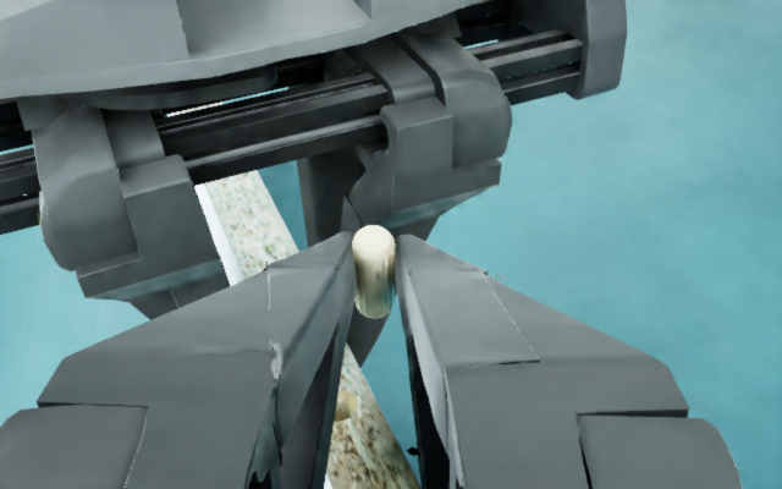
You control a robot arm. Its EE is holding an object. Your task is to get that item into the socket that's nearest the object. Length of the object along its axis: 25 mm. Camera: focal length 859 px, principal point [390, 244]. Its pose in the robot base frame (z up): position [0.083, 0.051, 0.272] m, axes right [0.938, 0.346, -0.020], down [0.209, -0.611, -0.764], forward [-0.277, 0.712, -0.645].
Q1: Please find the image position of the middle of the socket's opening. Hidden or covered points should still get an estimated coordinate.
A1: [338, 405]

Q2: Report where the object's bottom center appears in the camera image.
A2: [374, 305]

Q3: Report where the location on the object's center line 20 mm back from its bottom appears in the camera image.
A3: [373, 251]

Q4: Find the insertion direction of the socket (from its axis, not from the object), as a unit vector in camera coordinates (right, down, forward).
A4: [0.02, 0.76, 0.65]

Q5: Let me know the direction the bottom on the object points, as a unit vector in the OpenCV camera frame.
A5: [-0.01, 0.57, 0.82]

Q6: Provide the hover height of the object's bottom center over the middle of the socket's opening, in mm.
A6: 15.3 mm

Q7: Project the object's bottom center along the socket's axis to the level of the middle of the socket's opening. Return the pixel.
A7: [376, 356]

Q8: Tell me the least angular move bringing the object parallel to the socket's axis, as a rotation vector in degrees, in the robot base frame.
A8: [-14, -7, 0]

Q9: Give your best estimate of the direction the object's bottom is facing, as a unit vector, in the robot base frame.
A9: [-0.12, 0.24, -0.96]

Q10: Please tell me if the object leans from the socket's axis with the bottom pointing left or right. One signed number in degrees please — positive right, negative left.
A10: 0

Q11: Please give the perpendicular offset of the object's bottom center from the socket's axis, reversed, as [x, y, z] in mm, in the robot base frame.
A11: [-2.7, -15.1, 0.0]

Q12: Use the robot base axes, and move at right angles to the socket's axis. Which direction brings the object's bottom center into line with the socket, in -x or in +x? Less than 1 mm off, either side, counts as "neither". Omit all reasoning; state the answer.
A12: -x

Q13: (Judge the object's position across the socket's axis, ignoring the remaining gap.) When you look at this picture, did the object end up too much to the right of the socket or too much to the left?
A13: right

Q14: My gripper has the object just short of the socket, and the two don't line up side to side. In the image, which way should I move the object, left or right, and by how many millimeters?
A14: Left, 8.8 mm

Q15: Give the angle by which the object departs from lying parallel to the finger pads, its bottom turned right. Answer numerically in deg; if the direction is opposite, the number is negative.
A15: 0

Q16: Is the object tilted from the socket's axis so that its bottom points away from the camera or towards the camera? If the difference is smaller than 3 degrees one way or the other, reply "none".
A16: away

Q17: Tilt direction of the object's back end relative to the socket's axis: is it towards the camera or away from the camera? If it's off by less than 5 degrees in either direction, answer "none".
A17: towards

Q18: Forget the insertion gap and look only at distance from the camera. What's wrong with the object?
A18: Too far from the camera.

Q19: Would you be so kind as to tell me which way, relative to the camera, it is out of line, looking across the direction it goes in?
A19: Away from the camera
